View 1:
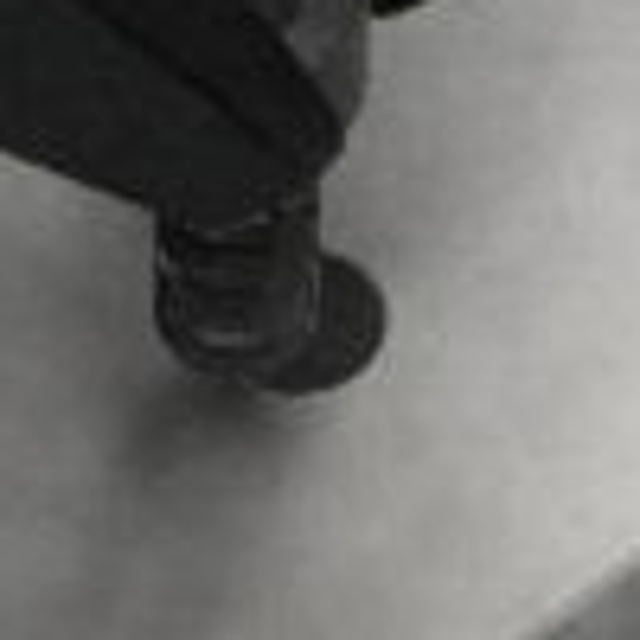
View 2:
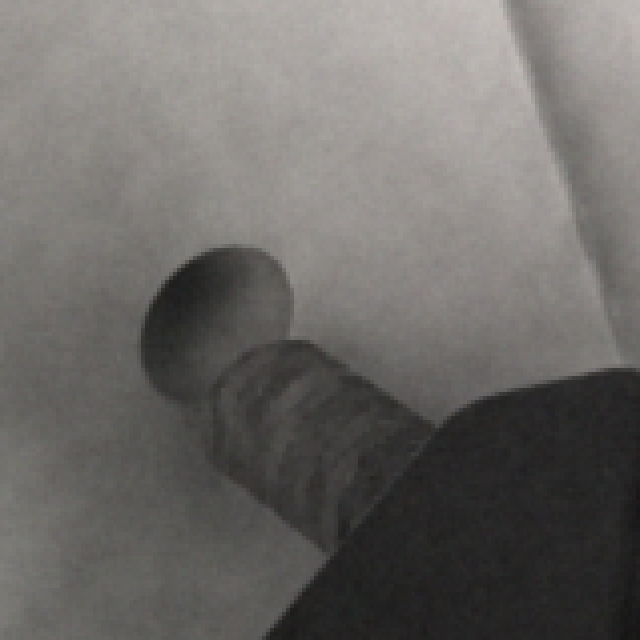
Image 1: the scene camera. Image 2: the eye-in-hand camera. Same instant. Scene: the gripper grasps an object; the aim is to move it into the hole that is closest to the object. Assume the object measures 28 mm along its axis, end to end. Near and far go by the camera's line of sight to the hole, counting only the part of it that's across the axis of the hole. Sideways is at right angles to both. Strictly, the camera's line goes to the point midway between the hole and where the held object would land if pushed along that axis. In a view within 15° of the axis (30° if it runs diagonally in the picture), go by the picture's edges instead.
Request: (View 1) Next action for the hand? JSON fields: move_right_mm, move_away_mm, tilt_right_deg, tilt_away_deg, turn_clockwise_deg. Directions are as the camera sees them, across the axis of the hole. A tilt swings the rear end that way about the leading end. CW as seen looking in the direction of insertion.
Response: {"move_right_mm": 3.1, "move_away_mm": 2.1, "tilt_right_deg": -2, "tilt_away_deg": 2, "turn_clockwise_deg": 0}
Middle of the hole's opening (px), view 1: [296, 320]
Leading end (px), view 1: [235, 315]
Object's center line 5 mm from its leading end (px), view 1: [236, 258]
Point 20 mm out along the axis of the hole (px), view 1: [287, 76]
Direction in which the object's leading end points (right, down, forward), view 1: [-0.04, 0.56, 0.83]
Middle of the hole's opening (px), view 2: [220, 327]
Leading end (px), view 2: [267, 406]
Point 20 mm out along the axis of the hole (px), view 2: [423, 492]
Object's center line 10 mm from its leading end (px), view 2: [373, 483]
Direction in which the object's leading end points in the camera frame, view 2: [-0.63, -0.23, 0.74]
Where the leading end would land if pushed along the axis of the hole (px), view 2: [237, 381]
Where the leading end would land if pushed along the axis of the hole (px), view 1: [237, 355]
